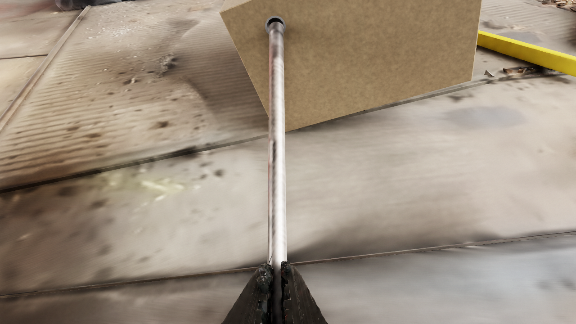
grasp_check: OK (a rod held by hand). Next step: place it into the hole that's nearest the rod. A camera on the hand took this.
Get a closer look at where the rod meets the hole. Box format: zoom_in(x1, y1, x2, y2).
zoom_in(220, 0, 320, 100)
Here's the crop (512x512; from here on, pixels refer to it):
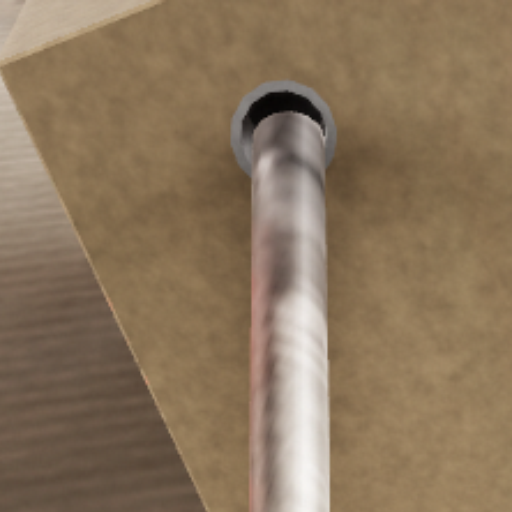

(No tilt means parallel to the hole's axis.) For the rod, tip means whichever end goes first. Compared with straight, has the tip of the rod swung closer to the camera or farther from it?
closer

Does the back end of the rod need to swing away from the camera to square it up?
No

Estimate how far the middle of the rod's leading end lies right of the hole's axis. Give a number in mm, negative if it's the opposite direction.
0

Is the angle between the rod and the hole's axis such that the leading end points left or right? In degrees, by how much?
Left, 2 degrees

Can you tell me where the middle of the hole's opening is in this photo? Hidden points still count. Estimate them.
(283, 136)

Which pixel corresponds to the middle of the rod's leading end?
(288, 140)

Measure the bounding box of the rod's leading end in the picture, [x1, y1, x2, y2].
[253, 111, 323, 169]

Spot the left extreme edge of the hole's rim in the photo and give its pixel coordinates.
(240, 133)

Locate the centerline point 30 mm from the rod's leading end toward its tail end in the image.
(289, 406)

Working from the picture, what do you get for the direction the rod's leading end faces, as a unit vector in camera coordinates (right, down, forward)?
[-0.02, -0.93, 0.35]

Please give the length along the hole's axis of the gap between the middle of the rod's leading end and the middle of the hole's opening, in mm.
2 mm

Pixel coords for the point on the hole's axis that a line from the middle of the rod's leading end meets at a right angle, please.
(283, 145)

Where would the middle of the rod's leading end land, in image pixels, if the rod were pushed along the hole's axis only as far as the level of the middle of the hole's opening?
(288, 132)
